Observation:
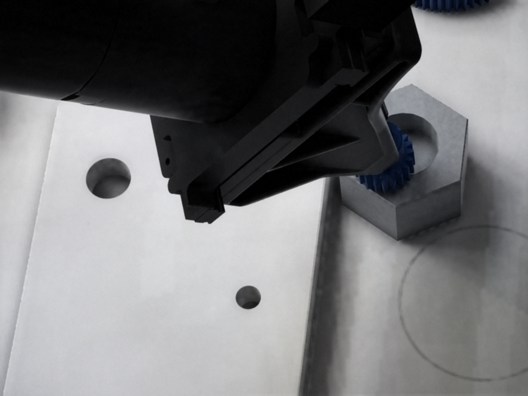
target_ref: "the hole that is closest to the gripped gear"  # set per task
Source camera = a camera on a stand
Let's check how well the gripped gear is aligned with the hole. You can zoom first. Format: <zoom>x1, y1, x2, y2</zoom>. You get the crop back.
<zoom>328, 70, 528, 270</zoom>
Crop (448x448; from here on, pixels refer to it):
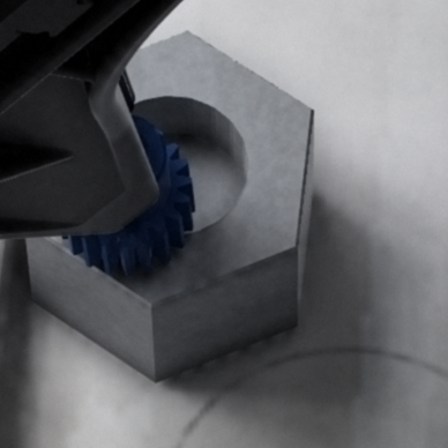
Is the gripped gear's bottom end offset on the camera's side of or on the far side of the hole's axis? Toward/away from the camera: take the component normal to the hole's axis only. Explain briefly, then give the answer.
Lower end at [126, 213], hole at [169, 165]
Gap along the axis ≈ 1.9 mm
Pushed straight in, it lands at [126, 219]
Its miss has a component of 51.4 px towards the camera
Scale that way ≈ 5.47 px/mm
Offset = 51.4 / 5.47 = 9.4 mm
Answer: camera's side
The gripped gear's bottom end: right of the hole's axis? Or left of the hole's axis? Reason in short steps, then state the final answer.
Lower end at [126, 213], hole at [169, 165]
Gap along the axis ≈ 1.9 mm
Pushed straight in, it lands at [126, 219]
Its miss has a component of 45.6 px left
Scale that way ≈ 6.18 px/mm
Offset = 45.6 / 6.18 = 7.4 mm
Answer: left
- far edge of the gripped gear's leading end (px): [123, 152]
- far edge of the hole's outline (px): [165, 96]
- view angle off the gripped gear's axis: 26°
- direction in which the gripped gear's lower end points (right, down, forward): [0.11, 0.42, 0.90]
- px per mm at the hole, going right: 6.2
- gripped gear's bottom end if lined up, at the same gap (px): [169, 159]
